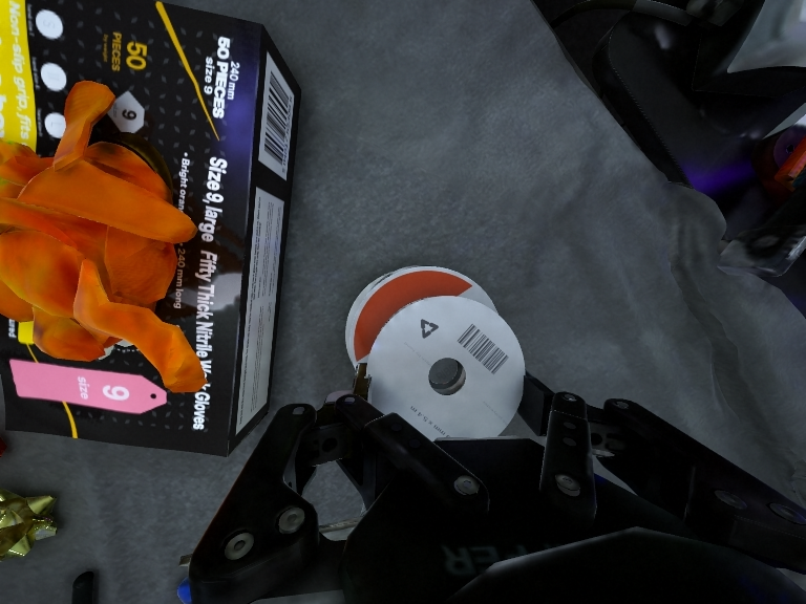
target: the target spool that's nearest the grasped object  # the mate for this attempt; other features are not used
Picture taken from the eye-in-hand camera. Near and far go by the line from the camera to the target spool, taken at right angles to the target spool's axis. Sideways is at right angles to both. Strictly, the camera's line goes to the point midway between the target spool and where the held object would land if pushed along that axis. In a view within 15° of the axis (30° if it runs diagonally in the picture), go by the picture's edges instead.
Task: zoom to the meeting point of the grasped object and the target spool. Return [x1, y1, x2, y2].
[320, 210, 600, 490]
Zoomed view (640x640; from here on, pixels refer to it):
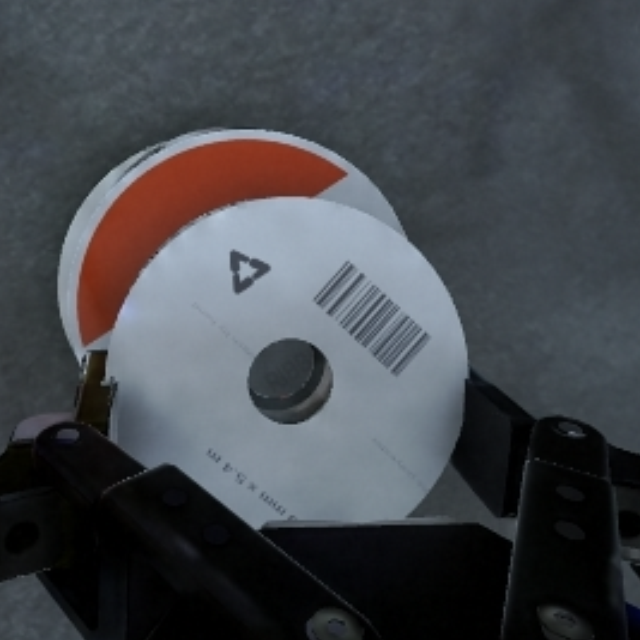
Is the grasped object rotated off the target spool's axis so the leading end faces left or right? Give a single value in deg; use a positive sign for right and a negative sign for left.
-5
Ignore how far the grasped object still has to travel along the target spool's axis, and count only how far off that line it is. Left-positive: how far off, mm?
-1.9 mm
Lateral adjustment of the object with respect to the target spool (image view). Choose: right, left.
Left
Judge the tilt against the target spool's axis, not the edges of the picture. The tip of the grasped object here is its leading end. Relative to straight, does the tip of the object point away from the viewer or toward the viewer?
away
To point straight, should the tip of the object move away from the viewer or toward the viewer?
toward
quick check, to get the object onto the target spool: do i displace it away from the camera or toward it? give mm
toward the camera, 10.1 mm
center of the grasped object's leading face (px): x=275, y=359
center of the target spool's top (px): x=244, y=306
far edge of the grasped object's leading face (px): x=340, y=503
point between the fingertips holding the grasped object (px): x=265, y=371
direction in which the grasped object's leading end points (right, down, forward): [-0.07, -0.01, 1.00]
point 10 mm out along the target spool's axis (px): x=249, y=318
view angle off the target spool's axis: 19 degrees
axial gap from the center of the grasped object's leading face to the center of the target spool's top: 17.7 mm
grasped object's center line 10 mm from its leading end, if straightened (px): x=282, y=375
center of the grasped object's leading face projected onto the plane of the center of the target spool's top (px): x=264, y=335
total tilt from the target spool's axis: 8 degrees
